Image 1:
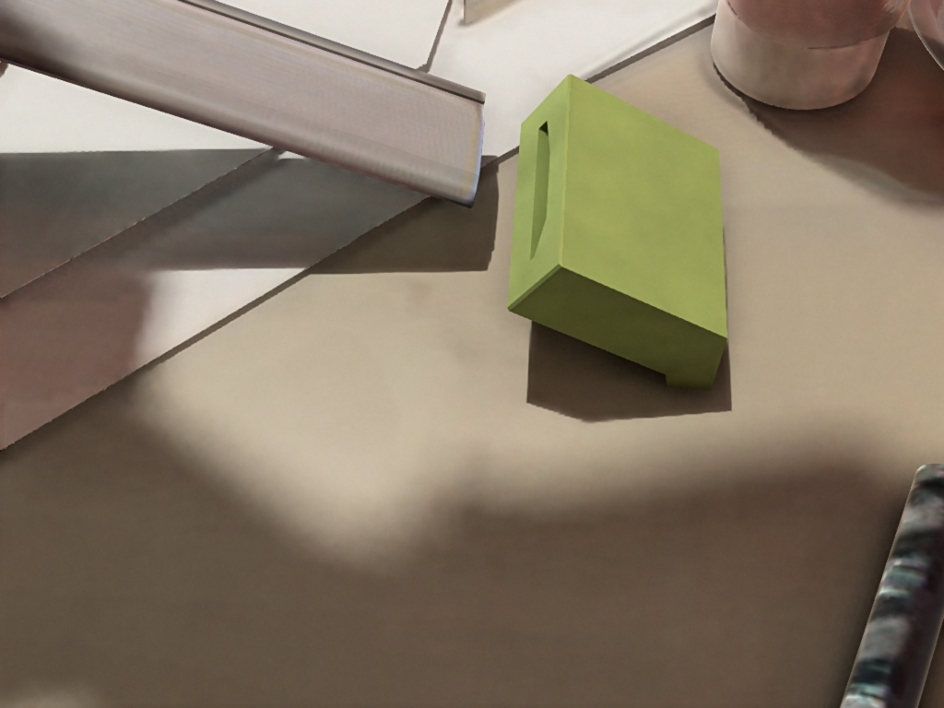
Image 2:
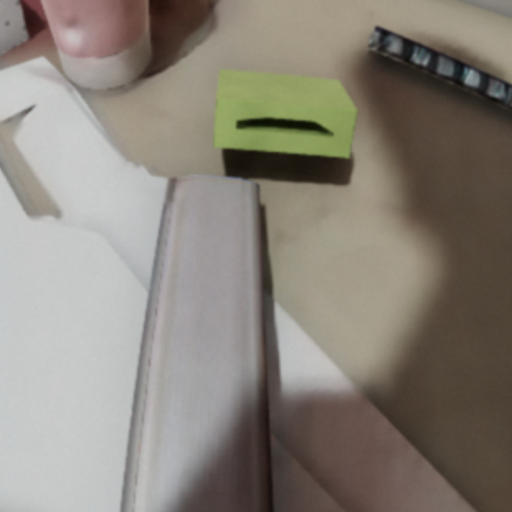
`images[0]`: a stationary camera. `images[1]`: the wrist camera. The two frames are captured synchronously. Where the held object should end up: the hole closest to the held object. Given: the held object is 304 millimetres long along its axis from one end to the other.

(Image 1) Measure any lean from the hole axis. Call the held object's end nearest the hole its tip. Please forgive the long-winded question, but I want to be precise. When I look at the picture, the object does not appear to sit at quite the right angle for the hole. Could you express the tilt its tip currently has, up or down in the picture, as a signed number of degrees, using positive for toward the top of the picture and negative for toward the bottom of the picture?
+6°

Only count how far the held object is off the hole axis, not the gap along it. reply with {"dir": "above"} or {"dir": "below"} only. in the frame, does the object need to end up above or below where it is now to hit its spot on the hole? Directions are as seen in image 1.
{"dir": "below"}

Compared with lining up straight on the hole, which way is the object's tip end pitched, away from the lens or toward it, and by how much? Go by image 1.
Toward the lens, 7°

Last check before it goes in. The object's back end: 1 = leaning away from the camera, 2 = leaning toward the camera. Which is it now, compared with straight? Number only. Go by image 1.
1

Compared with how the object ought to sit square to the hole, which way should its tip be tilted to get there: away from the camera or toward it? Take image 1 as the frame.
Away from the camera

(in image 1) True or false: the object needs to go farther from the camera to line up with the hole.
False

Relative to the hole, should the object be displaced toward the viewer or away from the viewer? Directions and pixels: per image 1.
Toward the viewer
